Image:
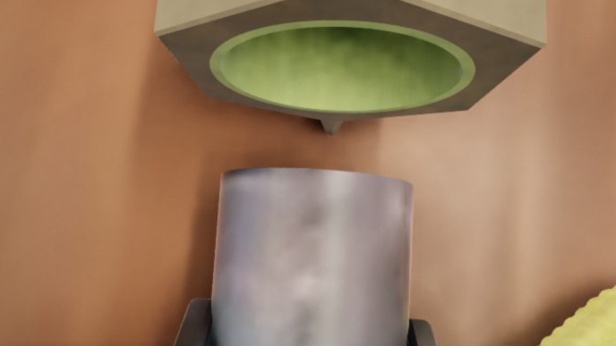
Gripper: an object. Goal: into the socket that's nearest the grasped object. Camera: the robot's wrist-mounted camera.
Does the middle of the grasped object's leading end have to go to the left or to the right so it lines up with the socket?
Right

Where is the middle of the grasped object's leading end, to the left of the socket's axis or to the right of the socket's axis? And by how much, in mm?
3 mm left

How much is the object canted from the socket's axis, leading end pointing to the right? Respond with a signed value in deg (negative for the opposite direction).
-0.2

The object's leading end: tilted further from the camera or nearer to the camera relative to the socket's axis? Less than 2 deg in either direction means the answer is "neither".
neither

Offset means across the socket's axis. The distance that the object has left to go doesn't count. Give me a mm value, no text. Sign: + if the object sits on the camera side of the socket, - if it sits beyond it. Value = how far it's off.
-21
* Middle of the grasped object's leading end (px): (315, 181)
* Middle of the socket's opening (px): (336, 79)
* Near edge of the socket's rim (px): (342, 26)
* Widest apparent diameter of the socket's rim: 242 px
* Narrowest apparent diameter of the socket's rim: 84 px
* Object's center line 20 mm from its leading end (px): (310, 267)
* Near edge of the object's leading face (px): (314, 168)
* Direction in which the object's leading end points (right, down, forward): [0.07, -0.98, 0.17]
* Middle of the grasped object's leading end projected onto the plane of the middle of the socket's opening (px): (320, 107)
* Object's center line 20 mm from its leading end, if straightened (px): (310, 267)
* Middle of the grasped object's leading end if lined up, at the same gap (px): (331, 170)
